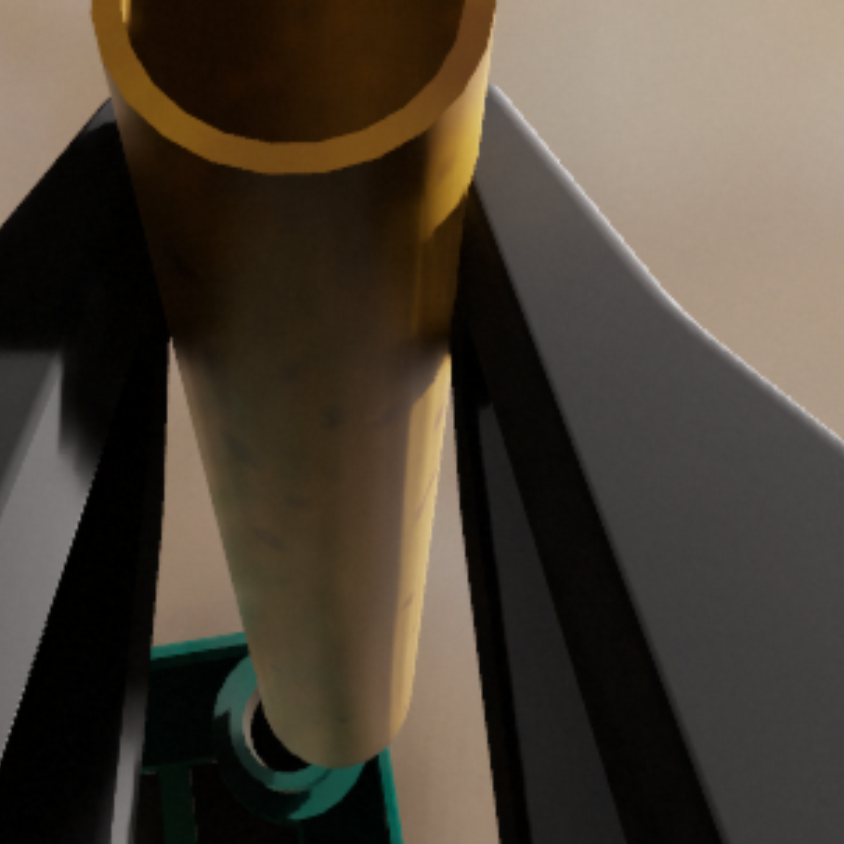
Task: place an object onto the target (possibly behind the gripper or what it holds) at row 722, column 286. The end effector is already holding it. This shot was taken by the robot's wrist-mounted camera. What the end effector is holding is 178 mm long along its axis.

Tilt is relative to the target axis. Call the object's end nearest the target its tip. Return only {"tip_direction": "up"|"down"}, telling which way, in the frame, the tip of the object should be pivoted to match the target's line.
{"tip_direction": "up"}
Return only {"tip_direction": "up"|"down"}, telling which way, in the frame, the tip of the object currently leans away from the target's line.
{"tip_direction": "down"}
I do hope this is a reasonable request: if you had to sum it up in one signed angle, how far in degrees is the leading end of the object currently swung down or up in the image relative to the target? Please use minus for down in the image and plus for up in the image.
-6.7°
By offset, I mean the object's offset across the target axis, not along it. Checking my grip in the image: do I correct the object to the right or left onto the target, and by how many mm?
Left, 6.7 mm
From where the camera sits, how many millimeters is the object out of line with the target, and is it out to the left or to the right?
6.7 mm, to the right
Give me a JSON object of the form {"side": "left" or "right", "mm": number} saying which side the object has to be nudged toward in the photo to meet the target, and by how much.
{"side": "left", "mm": 6.7}
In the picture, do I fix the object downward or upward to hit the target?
Fix it downward in the picture.
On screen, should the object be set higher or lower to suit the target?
lower
